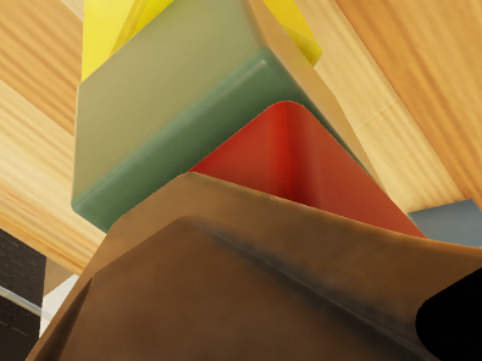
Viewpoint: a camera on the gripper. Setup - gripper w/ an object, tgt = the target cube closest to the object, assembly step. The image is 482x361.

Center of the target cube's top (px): (242, 210)
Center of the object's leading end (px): (274, 247)
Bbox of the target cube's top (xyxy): [63, 46, 399, 321]
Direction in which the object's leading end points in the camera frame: [-0.01, -0.69, 0.72]
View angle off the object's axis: 42.3 deg
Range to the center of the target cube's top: 7.3 cm
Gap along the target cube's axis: 5.0 mm
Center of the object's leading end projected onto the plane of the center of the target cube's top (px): (266, 220)
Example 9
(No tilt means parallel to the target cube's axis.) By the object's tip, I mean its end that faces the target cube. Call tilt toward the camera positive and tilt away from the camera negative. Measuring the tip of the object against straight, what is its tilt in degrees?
-3.3°
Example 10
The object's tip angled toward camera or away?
away
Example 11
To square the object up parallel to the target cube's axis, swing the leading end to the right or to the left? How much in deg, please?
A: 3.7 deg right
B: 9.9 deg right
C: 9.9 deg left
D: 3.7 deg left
C
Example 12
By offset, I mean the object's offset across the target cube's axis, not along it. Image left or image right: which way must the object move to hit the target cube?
Image left
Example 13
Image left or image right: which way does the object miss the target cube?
Image right
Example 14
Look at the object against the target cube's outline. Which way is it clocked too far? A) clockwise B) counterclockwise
B
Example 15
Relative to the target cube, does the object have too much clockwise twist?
No.
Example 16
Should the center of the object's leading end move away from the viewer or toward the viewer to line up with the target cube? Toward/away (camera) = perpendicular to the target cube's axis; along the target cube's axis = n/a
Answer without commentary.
Toward
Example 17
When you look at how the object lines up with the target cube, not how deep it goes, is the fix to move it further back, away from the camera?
No
